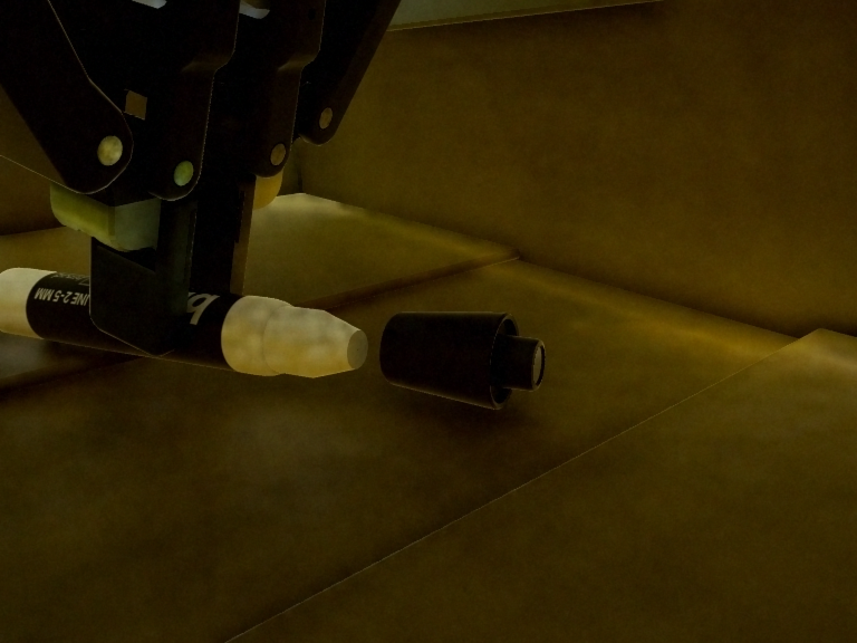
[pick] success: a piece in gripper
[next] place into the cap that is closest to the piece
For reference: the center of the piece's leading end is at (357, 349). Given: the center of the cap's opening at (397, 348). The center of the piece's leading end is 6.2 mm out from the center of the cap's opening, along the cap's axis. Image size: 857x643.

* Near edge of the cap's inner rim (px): (381, 345)
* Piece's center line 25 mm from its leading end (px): (261, 335)
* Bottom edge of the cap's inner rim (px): (393, 383)
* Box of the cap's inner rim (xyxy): [380, 313, 413, 383]
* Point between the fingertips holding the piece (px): (167, 319)
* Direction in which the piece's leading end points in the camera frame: [0.89, 0.10, -0.43]
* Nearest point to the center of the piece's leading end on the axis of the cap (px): (372, 344)
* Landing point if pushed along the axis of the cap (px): (384, 353)
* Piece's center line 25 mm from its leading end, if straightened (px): (259, 336)
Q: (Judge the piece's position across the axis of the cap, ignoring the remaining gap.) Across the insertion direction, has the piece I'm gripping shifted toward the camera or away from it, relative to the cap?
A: It has shifted toward the camera.
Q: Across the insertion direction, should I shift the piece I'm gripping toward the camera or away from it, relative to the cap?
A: I should shift it away from the camera.
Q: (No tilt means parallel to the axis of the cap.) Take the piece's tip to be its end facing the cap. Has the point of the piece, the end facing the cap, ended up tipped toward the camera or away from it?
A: Toward the camera
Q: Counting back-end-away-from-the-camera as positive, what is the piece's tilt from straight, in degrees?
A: 1.6 degrees
